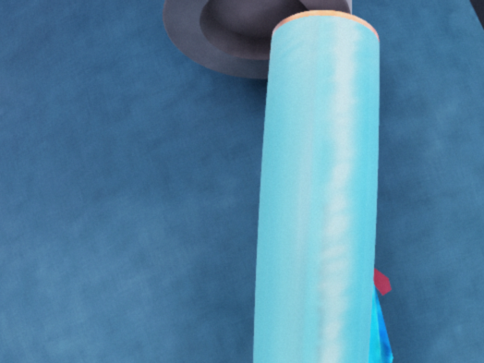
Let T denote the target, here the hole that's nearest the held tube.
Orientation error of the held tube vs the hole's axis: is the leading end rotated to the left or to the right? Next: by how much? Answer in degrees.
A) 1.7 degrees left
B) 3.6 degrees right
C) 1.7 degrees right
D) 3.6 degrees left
A
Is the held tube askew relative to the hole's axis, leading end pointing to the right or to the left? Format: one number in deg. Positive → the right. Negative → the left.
-1.7
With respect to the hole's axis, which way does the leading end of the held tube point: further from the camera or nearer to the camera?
Nearer
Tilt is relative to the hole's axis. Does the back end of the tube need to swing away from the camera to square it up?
No
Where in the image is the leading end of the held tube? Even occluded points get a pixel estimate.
[325, 38]
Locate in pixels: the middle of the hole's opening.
[255, 25]
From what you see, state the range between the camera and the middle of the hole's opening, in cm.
18.7 cm
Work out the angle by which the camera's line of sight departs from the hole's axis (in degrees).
44.1
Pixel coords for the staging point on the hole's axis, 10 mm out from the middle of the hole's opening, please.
[252, 41]
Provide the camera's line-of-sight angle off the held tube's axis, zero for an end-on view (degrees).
56.6
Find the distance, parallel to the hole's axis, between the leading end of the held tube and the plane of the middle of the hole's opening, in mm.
7 mm
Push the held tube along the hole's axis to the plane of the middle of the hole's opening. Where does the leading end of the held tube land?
[326, 27]
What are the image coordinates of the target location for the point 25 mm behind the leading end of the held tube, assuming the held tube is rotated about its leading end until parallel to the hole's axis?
[322, 84]
